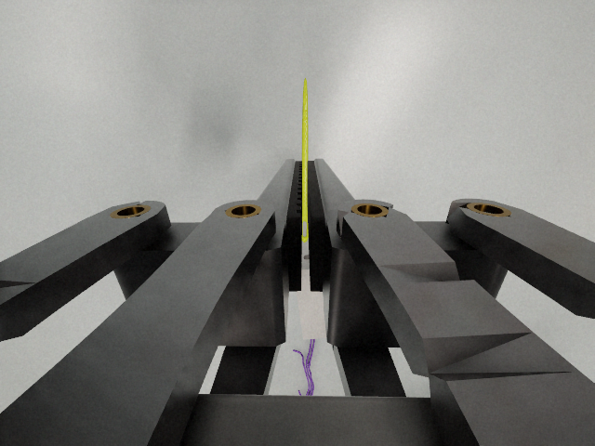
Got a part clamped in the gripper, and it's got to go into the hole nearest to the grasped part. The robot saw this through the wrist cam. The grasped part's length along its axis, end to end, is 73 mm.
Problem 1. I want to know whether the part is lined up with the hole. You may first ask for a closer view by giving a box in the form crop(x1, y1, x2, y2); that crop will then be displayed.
crop(260, 170, 360, 270)
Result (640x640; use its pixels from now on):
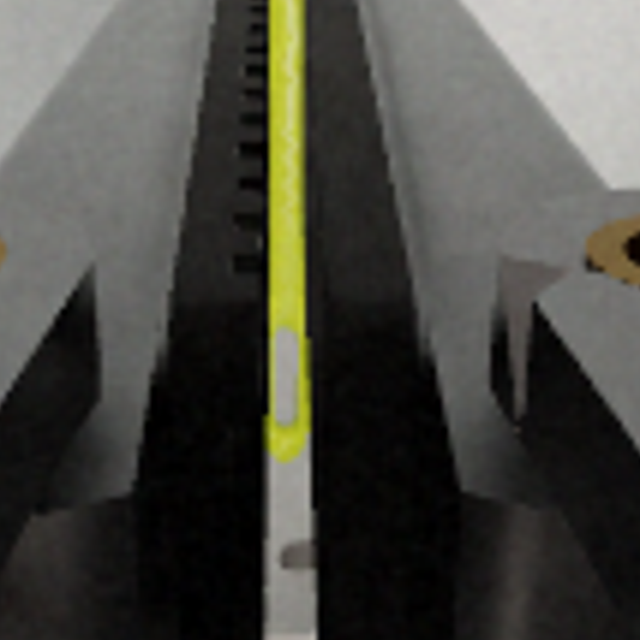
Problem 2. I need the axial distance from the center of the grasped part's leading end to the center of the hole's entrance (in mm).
6.6 mm
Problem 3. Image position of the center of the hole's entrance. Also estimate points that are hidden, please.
(315,554)
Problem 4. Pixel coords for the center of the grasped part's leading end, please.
(284,460)
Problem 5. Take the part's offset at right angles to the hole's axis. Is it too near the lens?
No
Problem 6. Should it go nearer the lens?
Yes
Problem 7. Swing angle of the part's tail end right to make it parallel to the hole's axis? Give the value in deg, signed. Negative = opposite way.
-6
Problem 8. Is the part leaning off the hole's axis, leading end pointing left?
yes
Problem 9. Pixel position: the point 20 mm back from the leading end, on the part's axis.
(285,227)
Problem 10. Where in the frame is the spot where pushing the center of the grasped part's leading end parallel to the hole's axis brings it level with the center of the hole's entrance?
(292,530)
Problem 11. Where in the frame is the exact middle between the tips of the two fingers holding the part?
(285,88)
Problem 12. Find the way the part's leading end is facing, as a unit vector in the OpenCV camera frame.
[0.01, 0.91, 0.42]
